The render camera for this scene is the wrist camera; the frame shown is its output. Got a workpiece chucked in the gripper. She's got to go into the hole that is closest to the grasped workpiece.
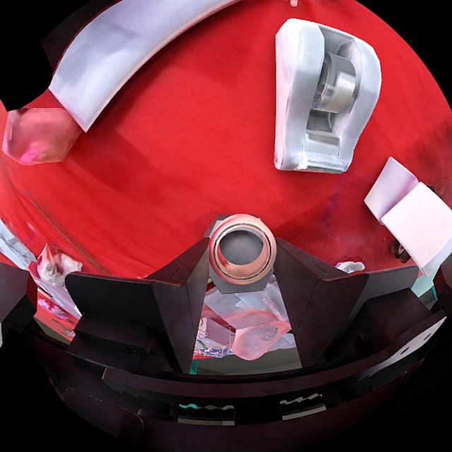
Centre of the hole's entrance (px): (240, 256)
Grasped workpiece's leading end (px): (241, 243)
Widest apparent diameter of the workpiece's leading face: 59 px
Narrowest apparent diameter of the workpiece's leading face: 57 px
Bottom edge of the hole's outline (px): (240, 282)
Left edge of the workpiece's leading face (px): (211, 243)
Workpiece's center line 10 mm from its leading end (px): (242, 248)
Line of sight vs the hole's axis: 8 degrees
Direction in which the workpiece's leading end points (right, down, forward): [0.04, -0.16, 0.99]
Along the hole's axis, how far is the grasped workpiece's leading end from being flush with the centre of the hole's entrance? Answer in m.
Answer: Can't tell exactly when looking along the axis: about 0.016 to 0.030 m. A side view would settle it.
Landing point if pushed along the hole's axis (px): (238, 243)
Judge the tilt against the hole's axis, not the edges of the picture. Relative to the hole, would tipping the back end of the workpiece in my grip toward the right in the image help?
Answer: Yes
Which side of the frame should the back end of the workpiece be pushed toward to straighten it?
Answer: Right
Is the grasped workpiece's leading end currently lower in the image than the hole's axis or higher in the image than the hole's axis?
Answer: Higher
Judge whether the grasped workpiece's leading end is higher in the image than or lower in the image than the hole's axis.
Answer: Higher
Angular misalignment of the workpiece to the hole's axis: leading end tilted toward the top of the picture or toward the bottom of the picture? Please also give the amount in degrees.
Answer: 13 degrees up
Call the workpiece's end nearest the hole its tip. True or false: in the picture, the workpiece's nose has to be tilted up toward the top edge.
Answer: False
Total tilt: 14 degrees
